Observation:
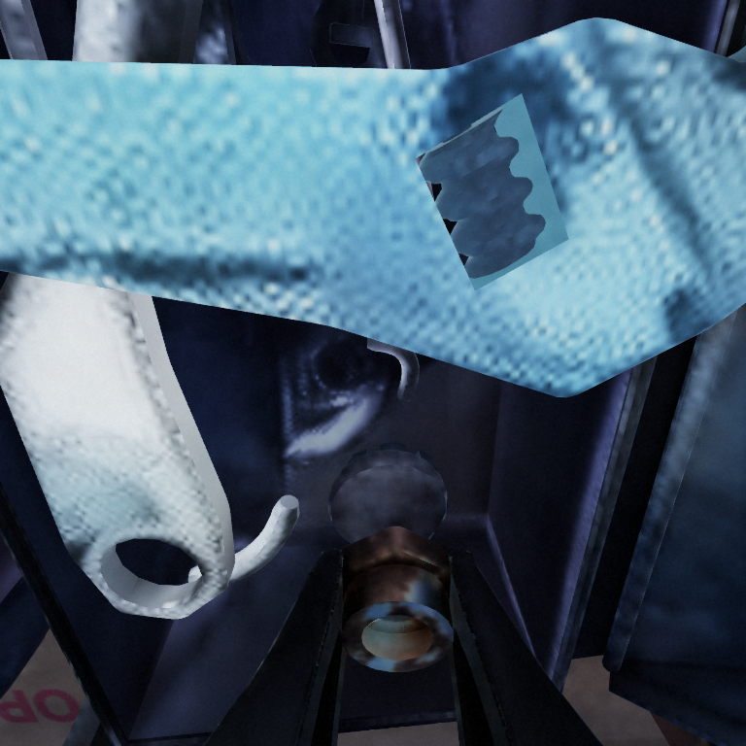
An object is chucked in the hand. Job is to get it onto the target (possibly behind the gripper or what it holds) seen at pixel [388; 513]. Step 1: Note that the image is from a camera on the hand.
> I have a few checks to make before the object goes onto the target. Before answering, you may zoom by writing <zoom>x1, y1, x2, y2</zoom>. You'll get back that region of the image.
<zoom>230, 400, 520, 690</zoom>
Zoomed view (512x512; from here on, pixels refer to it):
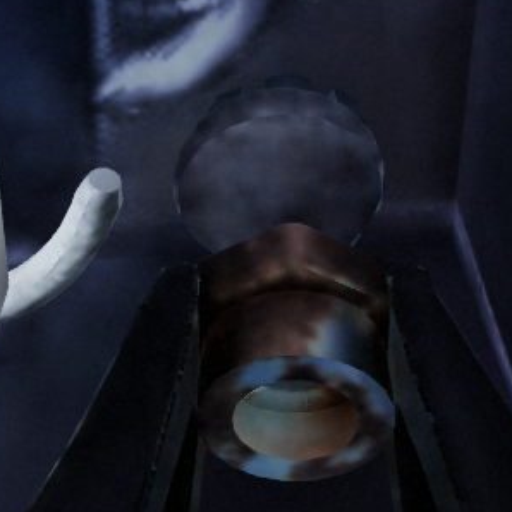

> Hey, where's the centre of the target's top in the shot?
(280, 200)

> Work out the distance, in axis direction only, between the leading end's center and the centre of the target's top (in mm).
15 mm

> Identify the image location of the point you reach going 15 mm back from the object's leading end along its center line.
(295, 412)

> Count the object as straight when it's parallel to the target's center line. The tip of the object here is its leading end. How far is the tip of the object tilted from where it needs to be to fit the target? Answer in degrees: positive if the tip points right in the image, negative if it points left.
+4°

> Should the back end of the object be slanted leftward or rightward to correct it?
It should be slanted rightward.

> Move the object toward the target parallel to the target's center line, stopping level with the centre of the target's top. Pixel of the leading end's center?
(281, 210)

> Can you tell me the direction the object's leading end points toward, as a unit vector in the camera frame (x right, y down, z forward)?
[0.02, -0.43, 0.90]

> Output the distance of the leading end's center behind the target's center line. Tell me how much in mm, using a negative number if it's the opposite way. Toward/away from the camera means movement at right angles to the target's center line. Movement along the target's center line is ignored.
2

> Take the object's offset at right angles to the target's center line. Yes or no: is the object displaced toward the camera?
No

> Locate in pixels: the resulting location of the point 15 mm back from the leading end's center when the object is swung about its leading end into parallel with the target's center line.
(305, 412)

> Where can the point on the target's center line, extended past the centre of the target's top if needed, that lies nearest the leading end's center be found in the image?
(291, 287)

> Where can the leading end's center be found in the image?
(291, 298)
